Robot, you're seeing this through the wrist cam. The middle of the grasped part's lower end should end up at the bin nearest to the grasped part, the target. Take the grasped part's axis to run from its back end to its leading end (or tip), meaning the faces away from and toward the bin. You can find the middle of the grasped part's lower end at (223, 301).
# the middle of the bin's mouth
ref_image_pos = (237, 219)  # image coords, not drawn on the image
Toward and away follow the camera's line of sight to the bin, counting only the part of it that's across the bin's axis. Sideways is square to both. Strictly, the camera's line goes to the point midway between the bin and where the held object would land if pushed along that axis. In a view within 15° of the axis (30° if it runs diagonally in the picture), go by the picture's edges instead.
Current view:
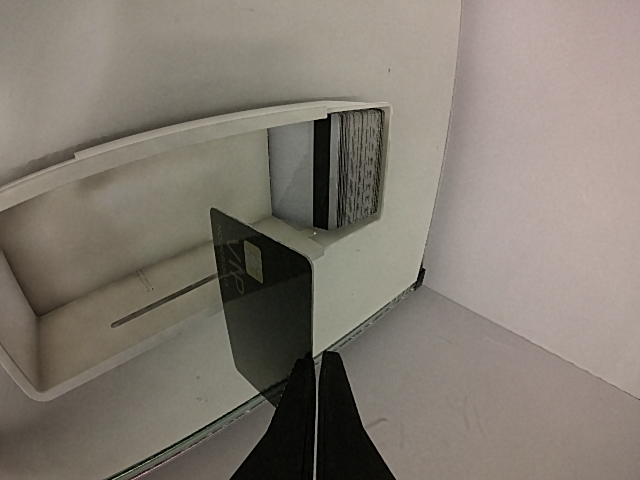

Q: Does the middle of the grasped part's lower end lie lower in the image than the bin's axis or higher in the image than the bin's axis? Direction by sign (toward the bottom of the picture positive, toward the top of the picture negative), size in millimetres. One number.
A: 33.9
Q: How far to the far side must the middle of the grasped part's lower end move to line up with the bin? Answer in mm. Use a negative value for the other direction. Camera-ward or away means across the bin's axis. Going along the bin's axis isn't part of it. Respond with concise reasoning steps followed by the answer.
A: Leading end at (223, 301), bin at (237, 219)
Gap along the axis ≈ 32.7 mm
Pushed straight in, it lands at (190, 267)
Its miss has a component of 7.2 px to the near side
Scale that way ≈ 1.58 px/mm
Offset = 7.2 / 1.58 = 4.6 mm
Final answer: 4.6
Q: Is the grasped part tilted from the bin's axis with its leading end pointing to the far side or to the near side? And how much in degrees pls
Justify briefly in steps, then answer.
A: Leading end at (223, 301)
30 mm back along its center line: (265, 338)
If it were straight, that would be at (265, 341)
The difference has a component of 2.1 px to the near side
At about 1.62 px/mm, that's 2.1 / 1.62 = 1.3 mm
Its back end leans asin(1.3 / 30) = 2° that way, so its leading end points to the far side
Final answer: far side, 2°
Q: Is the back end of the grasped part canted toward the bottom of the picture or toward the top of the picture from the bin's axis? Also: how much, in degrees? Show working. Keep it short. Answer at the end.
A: Leading end at (223, 301)
30 mm back along its center line: (265, 338)
If it were straight, that would be at (265, 341)
The difference has a component of 3.0 px toward the top of the picture
At about 2.68 px/mm, that's 3.0 / 2.68 = 1.1 mm
Its back end leans asin(1.1 / 30) = 2° that way, so its leading end points toward the bottom of the picture
Final answer: up, 2°
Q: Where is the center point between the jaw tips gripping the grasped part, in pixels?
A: (309, 371)
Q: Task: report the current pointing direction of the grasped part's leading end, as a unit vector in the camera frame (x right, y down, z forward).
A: [-0.71, -0.32, 0.63]
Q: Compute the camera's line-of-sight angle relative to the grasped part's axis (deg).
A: 43°
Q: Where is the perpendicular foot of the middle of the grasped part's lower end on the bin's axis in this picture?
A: (276, 243)
